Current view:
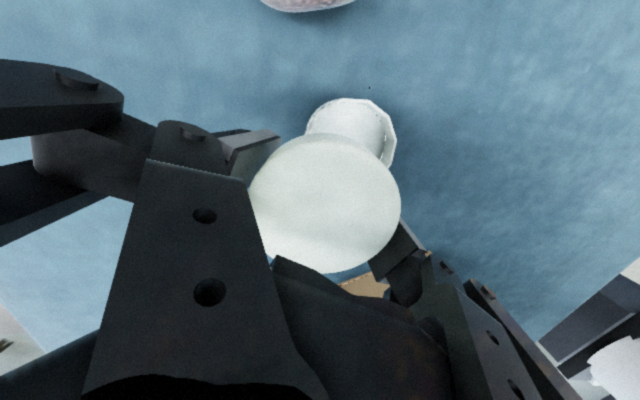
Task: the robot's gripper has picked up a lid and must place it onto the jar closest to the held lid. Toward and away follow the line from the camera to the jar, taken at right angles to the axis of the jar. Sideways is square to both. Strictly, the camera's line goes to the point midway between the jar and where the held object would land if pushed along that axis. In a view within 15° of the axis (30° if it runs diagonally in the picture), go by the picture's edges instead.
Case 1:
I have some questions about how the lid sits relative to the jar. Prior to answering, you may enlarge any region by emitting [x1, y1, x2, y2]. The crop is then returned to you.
[170, 50, 420, 300]
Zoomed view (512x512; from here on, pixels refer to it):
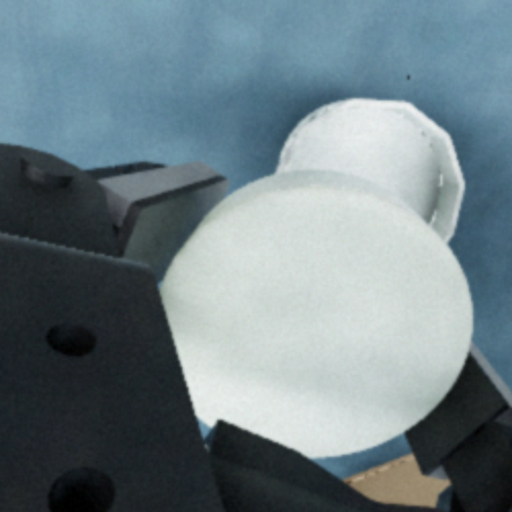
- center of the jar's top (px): [367, 206]
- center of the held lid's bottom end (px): [311, 305]
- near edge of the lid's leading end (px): [256, 179]
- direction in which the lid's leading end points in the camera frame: [-0.02, -0.47, 0.88]
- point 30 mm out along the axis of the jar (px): [393, 239]
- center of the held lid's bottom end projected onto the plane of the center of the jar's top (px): [306, 251]
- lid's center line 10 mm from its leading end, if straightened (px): [314, 329]
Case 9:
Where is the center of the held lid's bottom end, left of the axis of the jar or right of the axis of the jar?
left
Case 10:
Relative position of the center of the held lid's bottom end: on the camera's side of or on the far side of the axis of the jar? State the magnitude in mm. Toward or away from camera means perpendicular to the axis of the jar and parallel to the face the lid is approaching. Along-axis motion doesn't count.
5.6 mm to the far side
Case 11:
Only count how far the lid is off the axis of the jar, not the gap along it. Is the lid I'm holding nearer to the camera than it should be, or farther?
It's farther than it should be.
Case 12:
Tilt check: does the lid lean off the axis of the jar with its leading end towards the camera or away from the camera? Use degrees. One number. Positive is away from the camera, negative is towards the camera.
-1
